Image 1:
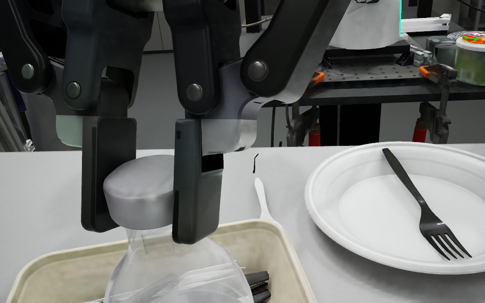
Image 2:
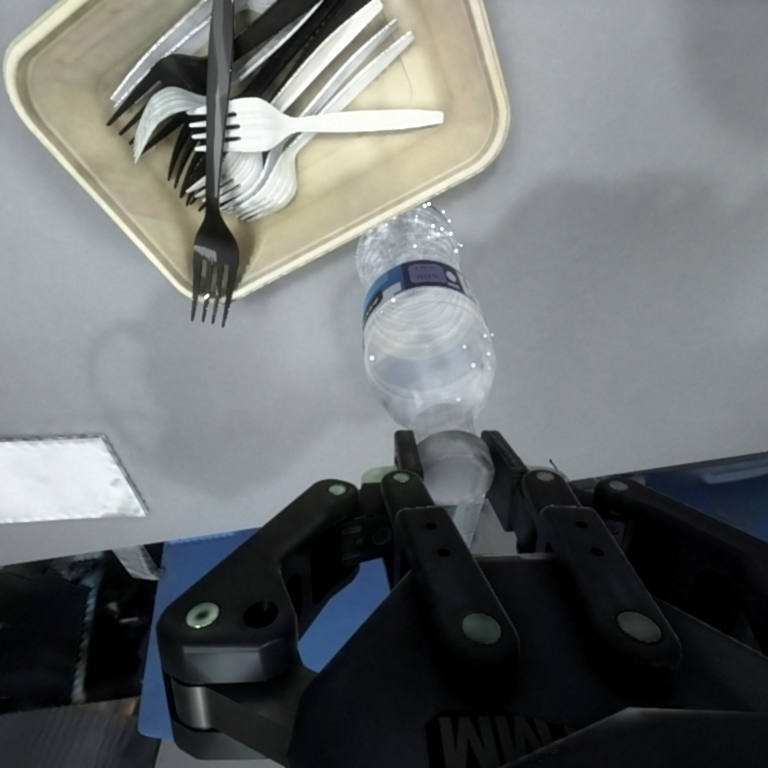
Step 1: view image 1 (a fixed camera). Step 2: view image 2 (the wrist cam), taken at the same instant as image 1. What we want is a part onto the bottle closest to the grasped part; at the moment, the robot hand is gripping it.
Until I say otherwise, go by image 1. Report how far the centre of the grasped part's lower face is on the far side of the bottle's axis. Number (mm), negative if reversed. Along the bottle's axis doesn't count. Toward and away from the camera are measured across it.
-2

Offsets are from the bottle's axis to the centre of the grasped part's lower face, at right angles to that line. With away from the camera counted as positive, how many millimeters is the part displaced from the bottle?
-2 mm

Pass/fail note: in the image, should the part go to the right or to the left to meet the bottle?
To the right

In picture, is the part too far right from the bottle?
No
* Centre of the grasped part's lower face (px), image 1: (155, 204)
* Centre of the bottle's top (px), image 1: (159, 213)
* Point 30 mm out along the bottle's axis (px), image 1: (143, 135)
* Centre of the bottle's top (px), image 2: (446, 442)
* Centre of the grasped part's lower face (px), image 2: (449, 456)
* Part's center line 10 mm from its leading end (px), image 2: (453, 477)
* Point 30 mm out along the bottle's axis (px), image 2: (461, 510)
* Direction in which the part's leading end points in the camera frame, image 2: [-0.03, -0.64, 0.77]
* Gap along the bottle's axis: 5 mm
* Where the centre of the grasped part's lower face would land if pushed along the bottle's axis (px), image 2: (446, 446)
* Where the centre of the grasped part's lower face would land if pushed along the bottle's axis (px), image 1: (157, 217)
